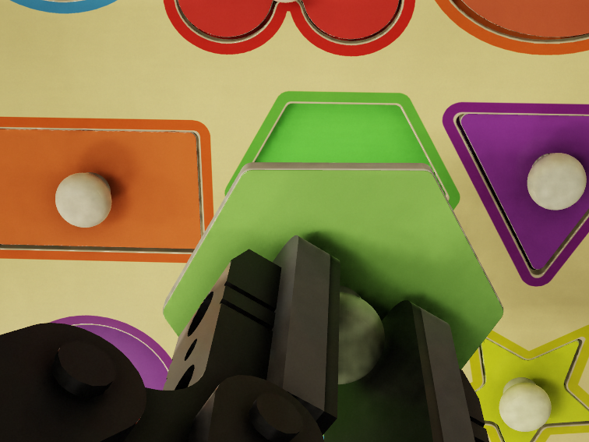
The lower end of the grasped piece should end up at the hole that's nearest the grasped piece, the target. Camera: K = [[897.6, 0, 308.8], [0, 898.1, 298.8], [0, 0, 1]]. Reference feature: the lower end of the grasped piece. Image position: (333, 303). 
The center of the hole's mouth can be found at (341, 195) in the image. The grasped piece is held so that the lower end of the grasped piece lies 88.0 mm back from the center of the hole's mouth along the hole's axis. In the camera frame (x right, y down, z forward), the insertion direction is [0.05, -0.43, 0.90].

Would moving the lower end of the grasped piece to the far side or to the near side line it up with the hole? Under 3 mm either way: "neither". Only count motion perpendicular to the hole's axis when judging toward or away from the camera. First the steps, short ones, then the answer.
Leading end at (333, 303), hole at (341, 195)
Gap along the axis ≈ 88.0 mm
Pushed straight in, it lands at (342, 144)
Its miss has a component of 51.3 px to the near side
Scale that way ≈ 4.01 px/mm
Offset = 51.3 / 4.01 = 12.8 mm
Final answer: far side
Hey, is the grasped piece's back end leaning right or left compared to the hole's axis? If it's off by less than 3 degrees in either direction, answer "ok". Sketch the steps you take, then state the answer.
Leading end at (333, 303)
10 mm back along its center line: (336, 335)
If it were straight, that would be at (331, 333)
The difference has a component of 5.5 px right
At about 7.16 px/mm, that's 5.5 / 7.16 = 0.8 mm
Its back end leans asin(0.8 / 10) = 5° that way, so its leading end points left
Final answer: right
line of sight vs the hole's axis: 19 degrees
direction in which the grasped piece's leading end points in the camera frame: [-0.03, -0.45, 0.89]
